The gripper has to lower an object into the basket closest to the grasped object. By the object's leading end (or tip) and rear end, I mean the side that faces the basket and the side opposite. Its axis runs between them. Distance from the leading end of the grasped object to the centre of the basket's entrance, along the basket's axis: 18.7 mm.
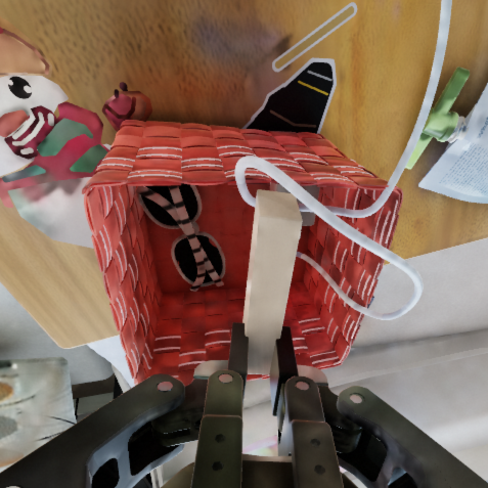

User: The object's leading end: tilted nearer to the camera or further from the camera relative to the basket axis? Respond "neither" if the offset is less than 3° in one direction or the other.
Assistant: further
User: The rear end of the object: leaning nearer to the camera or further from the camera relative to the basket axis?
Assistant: nearer
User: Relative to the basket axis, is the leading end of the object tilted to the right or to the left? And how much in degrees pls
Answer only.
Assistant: right, 7°
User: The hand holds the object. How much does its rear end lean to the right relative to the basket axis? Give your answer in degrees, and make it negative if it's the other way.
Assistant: -7
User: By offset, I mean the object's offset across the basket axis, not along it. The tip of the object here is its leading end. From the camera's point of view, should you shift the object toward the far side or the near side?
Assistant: The far side
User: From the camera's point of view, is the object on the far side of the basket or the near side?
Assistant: The near side
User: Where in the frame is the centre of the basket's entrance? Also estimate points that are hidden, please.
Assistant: (251, 296)
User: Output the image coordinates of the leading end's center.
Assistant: (264, 275)
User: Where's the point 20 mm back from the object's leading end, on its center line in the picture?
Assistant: (266, 301)
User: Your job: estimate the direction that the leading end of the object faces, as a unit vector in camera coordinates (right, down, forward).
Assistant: [-0.10, -0.63, 0.77]
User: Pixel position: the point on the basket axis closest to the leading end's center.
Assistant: (257, 320)
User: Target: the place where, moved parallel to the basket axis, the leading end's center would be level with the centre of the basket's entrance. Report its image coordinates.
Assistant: (257, 251)
